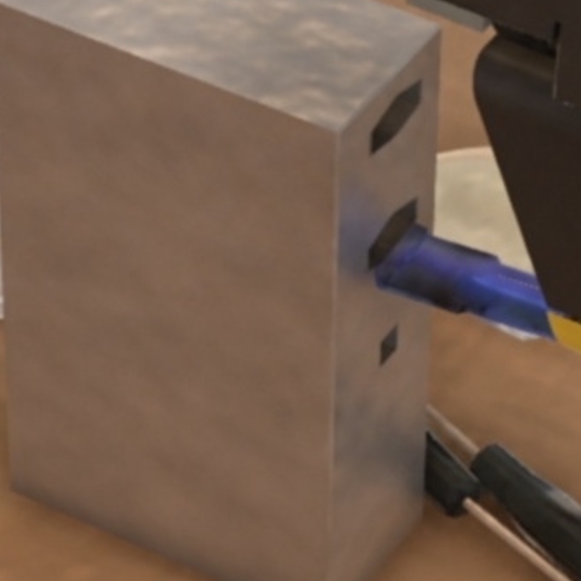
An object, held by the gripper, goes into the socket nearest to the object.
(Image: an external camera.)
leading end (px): [394, 254]
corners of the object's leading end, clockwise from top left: [413, 220], [415, 236], [374, 288], [372, 273]
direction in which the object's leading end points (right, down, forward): [-0.86, -0.28, 0.42]
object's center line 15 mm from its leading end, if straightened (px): [488, 292]
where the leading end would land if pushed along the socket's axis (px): [388, 252]
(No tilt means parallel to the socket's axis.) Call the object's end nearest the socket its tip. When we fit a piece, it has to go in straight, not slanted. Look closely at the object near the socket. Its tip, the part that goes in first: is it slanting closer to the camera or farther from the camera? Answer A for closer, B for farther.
B
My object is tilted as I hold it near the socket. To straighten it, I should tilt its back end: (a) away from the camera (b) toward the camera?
a
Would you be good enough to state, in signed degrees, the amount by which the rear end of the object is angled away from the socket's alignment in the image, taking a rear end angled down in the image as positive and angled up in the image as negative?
-2.4°
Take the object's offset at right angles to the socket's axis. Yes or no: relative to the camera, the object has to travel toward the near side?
Yes
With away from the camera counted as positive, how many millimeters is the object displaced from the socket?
1.5 mm
